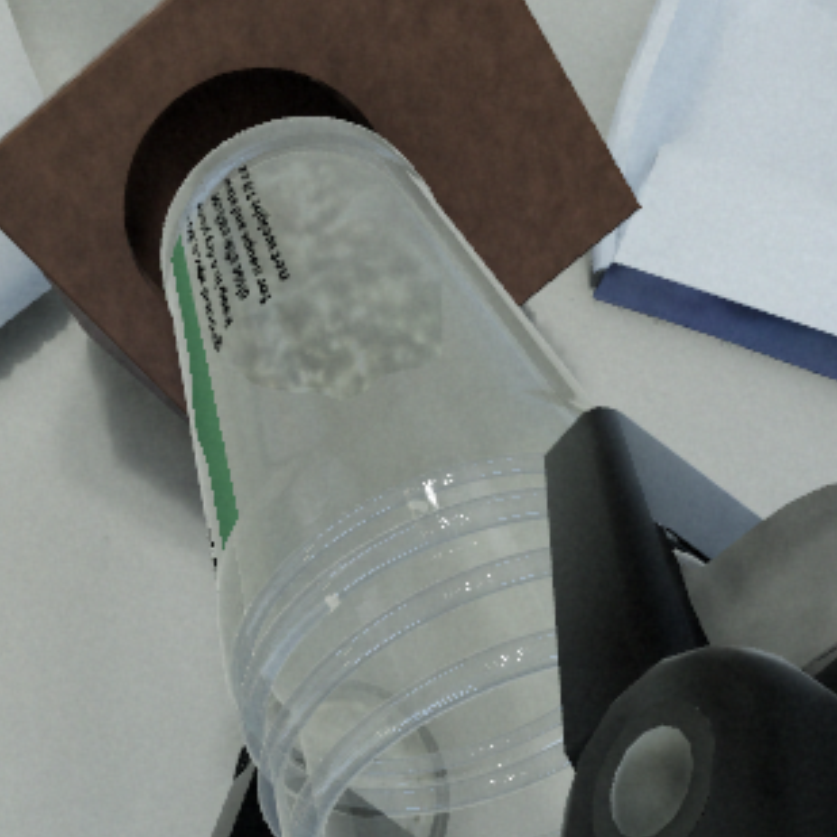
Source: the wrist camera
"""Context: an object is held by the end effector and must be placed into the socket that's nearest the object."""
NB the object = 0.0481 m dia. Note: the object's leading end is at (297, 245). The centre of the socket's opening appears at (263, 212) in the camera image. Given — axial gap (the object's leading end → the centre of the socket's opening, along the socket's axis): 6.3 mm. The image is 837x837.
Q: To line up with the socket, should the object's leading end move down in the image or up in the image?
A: Up
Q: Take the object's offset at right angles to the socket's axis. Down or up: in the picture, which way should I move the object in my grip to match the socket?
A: up
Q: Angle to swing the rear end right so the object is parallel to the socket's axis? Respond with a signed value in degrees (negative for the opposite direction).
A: 0.9
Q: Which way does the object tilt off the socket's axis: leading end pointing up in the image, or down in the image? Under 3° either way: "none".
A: Up
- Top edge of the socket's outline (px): (261, 67)
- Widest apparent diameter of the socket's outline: 276 px
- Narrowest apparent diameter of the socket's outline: 267 px
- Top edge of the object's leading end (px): (303, 113)
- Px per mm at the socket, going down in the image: 5.5
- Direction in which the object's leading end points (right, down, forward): [-0.21, -0.57, 0.80]
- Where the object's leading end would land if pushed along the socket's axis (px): (289, 237)
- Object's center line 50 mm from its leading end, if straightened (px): (387, 341)
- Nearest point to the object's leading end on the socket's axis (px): (270, 219)
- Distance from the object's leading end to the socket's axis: 6.8 mm
